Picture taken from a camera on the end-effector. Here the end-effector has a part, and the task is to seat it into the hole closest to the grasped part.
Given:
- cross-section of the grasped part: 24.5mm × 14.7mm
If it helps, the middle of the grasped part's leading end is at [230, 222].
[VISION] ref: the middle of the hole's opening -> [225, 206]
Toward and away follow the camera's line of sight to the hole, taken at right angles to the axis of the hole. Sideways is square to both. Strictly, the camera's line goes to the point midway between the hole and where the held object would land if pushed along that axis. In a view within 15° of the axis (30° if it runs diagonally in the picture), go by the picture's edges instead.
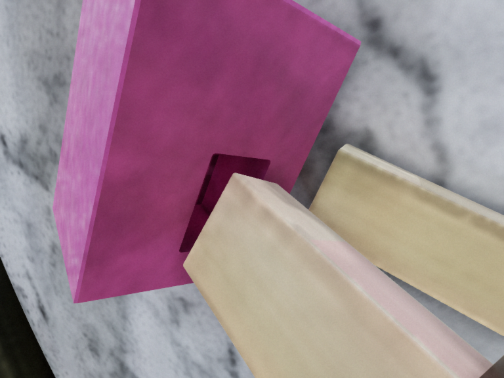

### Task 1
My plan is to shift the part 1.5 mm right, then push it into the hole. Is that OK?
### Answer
No. Tilt the part's rear end 3° to the near side, pivoting on its leading end. Roll it 10° counterclockwise, as seen from its rear end. Then make that move, and push it straight in.
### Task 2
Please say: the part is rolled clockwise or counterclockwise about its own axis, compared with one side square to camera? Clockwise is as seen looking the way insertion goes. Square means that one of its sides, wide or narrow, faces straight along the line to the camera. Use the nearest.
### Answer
Counterclockwise
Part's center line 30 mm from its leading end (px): [324, 329]
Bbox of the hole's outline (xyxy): [178, 152, 271, 252]
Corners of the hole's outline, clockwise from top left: [213, 152], [271, 160], [234, 246], [178, 252]
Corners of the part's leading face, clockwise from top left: [232, 170], [277, 182], [228, 263], [181, 265]
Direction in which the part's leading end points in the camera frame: [-0.57, -0.53, 0.63]
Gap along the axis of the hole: 4.7 mm
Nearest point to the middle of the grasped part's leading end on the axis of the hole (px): [234, 217]
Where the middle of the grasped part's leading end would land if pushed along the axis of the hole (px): [220, 211]
